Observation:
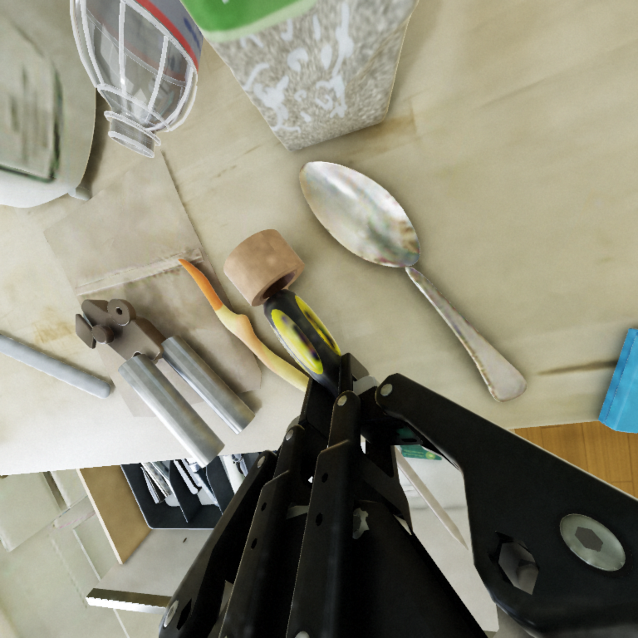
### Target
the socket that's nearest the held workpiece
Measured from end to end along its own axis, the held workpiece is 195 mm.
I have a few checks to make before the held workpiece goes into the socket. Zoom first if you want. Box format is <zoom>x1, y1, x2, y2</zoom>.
<zoom>220, 240, 420, 440</zoom>
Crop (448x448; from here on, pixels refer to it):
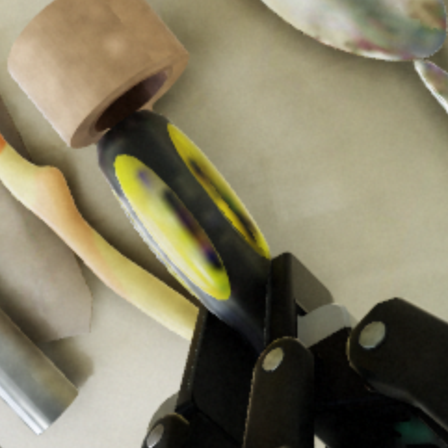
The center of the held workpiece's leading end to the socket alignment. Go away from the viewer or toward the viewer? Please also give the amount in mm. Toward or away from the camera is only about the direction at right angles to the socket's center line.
Toward, 2.9 mm
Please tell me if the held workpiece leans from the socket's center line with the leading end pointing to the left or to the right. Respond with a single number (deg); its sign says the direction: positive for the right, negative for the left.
1.5
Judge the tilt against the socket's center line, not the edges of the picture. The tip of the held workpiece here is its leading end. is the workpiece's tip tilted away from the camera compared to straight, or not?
yes
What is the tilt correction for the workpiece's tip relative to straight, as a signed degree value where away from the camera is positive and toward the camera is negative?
-2.1°
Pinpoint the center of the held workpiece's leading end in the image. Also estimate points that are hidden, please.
(120, 126)
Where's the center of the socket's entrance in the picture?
(131, 102)
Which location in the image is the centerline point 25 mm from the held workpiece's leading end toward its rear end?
(174, 196)
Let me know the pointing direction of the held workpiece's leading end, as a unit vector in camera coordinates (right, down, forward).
[-0.61, -0.79, 0.02]
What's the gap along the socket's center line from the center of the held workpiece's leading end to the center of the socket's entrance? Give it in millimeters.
2.7 mm
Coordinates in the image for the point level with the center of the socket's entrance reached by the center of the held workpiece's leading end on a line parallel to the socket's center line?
(114, 118)
